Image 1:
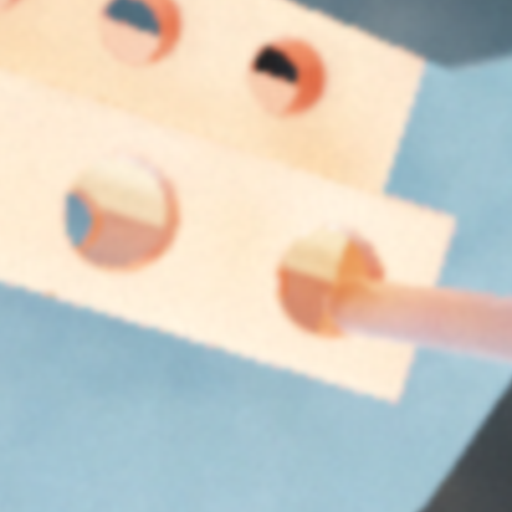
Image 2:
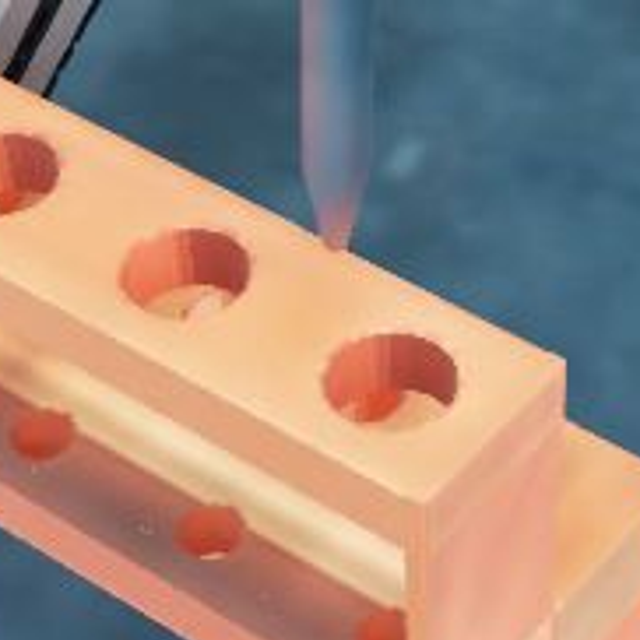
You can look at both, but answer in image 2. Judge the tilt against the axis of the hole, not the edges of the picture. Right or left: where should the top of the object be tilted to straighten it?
left
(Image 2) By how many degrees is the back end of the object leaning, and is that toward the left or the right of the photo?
3°, toward the right.
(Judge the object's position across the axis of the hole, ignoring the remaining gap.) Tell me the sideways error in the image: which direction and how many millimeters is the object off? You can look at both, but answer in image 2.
Left, 4.4 mm
